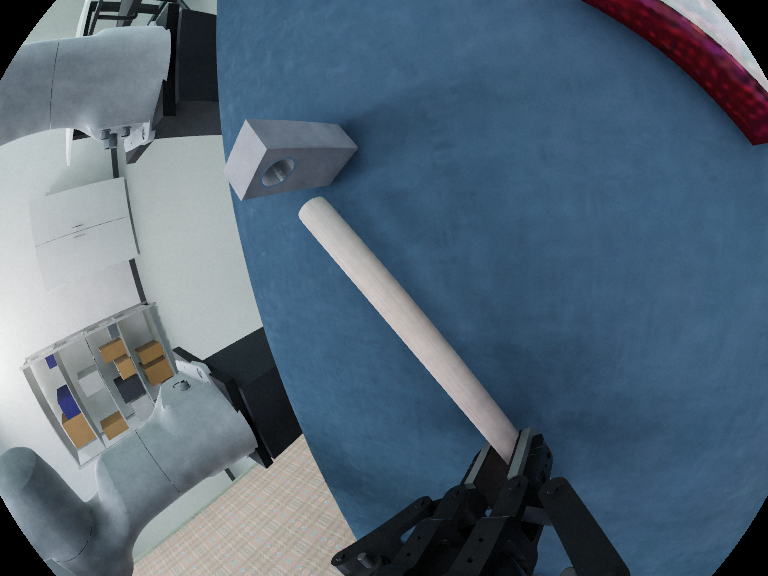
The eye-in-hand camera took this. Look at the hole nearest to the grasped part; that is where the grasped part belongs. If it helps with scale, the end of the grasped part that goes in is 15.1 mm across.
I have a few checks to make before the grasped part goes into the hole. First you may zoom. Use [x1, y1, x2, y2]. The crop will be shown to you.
[190, 90, 390, 290]
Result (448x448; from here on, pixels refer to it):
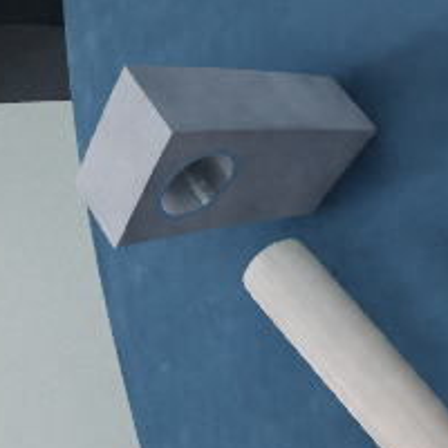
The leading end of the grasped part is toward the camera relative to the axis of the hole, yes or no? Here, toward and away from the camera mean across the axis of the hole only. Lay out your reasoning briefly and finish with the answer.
Leading end at (267, 258), hole at (197, 185)
Gap along the axis ≈ 20.0 mm
Pushed straight in, it lands at (218, 191)
Its miss has a component of 17.1 px away from the camera
Scale that way ≈ 2.38 px/mm
Offset = 17.1 / 2.38 = 7.2 mm
Final answer: No
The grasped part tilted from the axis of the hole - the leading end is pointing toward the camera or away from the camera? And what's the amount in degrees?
3 degrees toward
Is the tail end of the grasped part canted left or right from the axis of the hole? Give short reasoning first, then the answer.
Leading end at (267, 258)
30 mm back along its center line: (358, 369)
If it were straight, that would be at (351, 373)
The difference has a component of 7.5 px right
At about 5.12 px/mm, that's 7.5 / 5.12 = 1.5 mm
Its tail end leans asin(1.5 / 30) = 3° that way, so its leading end points left
Final answer: Right
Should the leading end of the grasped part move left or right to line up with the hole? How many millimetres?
2.8 mm left
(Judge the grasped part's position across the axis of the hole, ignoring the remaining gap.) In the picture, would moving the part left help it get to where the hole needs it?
Yes
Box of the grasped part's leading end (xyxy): [240, 234, 294, 281]
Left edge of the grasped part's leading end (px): (240, 280)
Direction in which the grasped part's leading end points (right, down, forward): [-0.64, -0.77, -0.02]
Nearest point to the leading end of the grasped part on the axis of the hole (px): (247, 255)
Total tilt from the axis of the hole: 4 degrees
